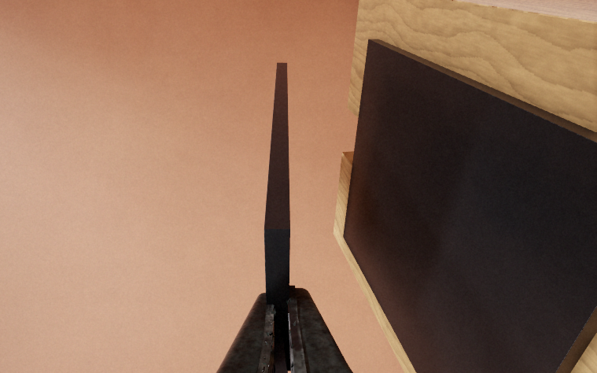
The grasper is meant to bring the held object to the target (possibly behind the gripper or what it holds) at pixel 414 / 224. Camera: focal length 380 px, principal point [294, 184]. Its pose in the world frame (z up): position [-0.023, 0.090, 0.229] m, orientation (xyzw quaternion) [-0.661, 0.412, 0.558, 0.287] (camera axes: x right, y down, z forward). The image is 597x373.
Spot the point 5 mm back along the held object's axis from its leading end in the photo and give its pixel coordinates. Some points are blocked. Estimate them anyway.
[274, 239]
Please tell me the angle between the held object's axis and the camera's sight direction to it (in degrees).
89.5°
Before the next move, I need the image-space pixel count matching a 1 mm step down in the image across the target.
2.7
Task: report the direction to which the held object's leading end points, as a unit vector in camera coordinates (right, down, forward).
[1.00, 0.01, 0.03]
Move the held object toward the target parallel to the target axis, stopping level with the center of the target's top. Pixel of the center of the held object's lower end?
[388, 228]
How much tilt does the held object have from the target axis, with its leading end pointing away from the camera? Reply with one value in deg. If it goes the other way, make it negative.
-9.8
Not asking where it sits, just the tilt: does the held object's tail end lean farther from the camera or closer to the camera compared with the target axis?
Farther
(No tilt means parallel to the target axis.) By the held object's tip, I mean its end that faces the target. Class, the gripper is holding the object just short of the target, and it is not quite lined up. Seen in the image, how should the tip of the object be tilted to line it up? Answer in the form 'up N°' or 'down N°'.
up 6.5°
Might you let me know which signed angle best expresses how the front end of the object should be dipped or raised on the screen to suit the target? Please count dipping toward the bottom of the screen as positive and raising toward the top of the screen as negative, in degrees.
-6.5°
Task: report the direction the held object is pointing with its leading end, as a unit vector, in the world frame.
[0.02, -0.20, -0.98]
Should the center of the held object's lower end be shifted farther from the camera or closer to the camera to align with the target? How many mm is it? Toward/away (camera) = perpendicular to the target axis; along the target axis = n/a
Closer, 22.6 mm
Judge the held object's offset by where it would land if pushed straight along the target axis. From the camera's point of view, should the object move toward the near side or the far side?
Toward the near side.
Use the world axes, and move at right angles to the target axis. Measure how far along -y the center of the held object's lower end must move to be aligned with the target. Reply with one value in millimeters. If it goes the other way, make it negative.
17.3
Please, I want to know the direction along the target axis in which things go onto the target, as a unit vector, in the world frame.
[0.00, 0.00, -1.00]
